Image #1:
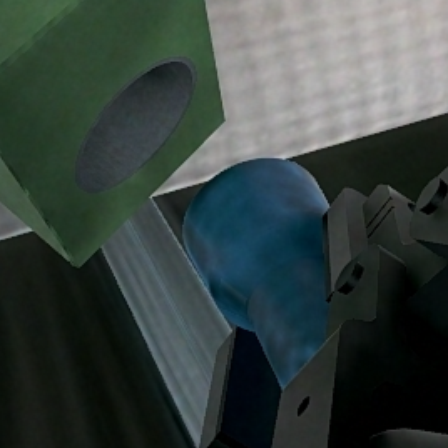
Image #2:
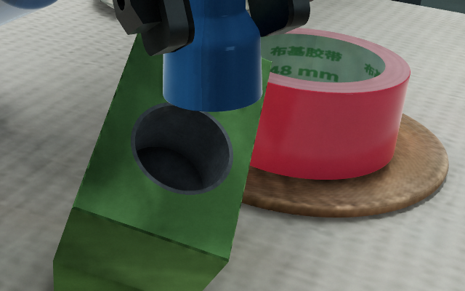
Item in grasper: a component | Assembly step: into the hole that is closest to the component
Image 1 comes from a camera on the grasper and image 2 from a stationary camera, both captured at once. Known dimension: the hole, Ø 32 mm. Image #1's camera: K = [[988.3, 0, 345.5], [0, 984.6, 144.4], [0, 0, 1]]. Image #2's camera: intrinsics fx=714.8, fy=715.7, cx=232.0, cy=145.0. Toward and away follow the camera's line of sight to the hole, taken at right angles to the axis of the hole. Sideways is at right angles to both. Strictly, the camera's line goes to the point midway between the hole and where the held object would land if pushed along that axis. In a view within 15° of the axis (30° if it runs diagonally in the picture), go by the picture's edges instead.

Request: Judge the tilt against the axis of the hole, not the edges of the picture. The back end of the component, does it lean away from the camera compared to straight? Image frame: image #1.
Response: No
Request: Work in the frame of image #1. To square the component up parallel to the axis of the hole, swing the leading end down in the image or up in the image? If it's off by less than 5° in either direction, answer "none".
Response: Down
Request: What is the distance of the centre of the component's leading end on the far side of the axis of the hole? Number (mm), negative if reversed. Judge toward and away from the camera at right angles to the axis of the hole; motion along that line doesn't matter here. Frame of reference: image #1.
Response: +0.1
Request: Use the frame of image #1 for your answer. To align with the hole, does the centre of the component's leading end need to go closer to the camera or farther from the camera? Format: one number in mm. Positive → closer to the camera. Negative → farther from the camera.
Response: +0.1
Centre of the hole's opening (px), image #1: (138, 125)
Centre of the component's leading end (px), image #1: (253, 218)
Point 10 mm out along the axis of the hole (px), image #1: (173, 153)
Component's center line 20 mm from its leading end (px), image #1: (287, 280)
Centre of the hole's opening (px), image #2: (183, 146)
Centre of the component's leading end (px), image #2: (212, 93)
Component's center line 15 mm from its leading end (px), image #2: (212, 43)
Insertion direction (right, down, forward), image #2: [-0.33, 0.49, 0.81]
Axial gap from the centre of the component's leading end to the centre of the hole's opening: 31.7 mm
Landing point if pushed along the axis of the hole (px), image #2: (182, 146)
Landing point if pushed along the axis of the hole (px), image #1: (138, 126)
